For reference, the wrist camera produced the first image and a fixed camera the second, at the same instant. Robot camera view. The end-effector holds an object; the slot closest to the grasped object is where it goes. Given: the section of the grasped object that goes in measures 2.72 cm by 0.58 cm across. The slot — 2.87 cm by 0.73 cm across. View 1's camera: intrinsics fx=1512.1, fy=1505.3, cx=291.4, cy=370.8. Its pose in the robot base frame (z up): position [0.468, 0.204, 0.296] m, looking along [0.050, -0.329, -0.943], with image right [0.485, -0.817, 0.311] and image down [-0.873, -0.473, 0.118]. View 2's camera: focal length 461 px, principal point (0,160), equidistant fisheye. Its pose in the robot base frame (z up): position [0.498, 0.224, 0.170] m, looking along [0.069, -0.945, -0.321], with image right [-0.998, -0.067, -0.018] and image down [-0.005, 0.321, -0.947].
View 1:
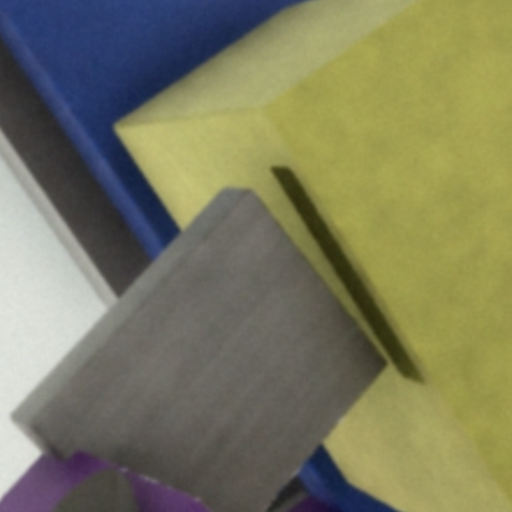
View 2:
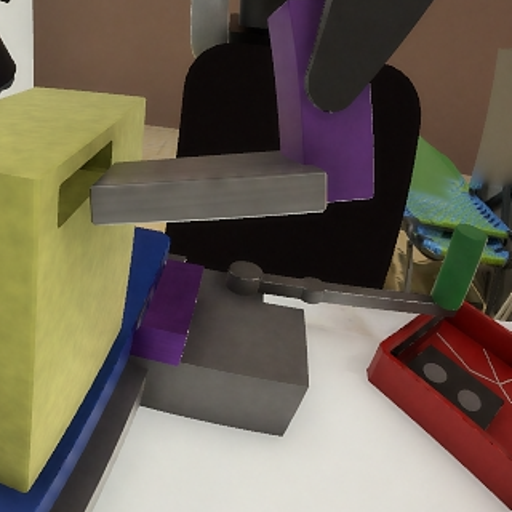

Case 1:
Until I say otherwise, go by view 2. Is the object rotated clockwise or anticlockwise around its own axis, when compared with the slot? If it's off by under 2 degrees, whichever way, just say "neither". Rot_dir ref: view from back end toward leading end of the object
clockwise
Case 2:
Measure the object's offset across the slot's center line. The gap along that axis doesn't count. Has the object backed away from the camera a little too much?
No
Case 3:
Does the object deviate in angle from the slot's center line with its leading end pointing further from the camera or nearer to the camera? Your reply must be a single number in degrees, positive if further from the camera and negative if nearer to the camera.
-5.4
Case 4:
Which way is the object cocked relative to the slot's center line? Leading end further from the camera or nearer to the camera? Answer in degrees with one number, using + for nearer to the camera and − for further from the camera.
5.4
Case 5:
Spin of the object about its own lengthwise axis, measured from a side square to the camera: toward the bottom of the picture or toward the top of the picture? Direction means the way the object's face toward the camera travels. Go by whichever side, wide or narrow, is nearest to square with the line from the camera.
down
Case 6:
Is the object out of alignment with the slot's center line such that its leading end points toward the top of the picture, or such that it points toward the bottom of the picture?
down
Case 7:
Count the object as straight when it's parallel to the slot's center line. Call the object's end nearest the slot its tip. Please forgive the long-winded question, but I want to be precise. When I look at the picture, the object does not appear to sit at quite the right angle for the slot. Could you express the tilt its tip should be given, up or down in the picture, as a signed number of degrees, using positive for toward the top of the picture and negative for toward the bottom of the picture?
+12.6°
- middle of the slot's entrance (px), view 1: (348,276)
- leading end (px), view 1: (310,275)
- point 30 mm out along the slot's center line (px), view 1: (125,438)
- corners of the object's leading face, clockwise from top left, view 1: (224,183), (252,184), (392,364), (362,357)
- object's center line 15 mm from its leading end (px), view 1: (221,375)
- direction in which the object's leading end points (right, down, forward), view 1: [0.63, -0.72, 0.29]
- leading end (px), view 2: (103,189)
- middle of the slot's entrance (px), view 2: (89,178)
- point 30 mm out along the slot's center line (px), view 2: (260,206)
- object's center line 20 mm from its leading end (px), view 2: (222,181)
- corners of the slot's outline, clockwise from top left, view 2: (58,185), (113,138), (110,173), (57,230)
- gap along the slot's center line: 3.4 mm
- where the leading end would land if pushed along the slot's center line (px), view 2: (84,185)
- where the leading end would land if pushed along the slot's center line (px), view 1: (335,257)
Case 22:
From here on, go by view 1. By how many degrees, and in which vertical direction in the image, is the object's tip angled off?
11.7° up
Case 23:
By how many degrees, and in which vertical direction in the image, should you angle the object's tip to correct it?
11.7° down
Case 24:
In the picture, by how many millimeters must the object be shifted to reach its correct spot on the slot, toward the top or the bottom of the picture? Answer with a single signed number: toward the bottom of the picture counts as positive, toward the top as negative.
+2.5 mm
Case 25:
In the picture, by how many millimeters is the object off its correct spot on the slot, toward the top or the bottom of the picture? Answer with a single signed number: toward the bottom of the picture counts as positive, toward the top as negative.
-2.5 mm
